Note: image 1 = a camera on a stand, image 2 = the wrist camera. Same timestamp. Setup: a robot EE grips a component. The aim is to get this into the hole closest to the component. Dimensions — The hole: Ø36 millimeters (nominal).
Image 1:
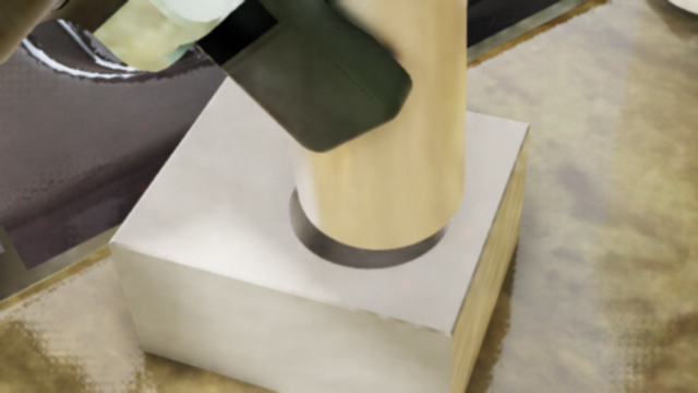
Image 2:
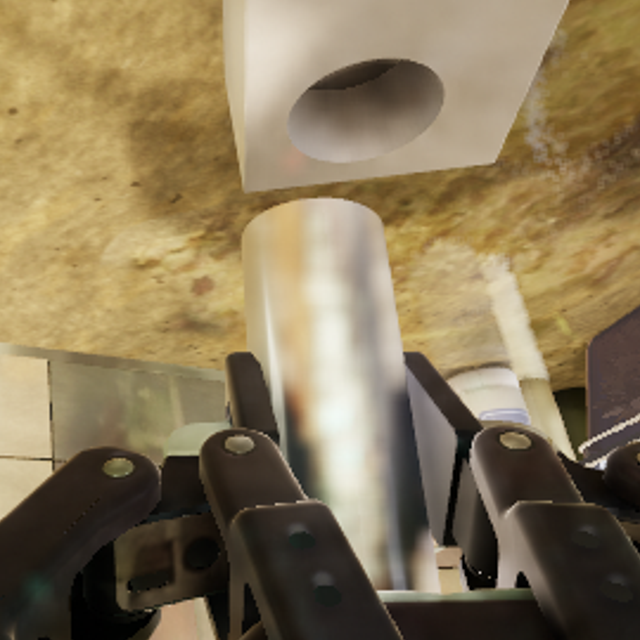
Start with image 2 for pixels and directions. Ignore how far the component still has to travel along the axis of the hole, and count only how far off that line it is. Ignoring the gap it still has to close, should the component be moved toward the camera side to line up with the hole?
Yes

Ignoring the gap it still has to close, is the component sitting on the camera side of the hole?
No

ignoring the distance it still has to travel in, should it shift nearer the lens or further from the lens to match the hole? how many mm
nearer the lens, 5 mm

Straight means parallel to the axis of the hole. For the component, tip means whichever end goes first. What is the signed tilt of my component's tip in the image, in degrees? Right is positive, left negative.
5°

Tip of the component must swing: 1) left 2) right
1

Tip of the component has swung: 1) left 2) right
2

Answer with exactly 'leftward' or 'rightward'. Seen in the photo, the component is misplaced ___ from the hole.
leftward

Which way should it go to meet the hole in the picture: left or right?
Right

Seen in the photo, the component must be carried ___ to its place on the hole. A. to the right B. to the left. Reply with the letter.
A
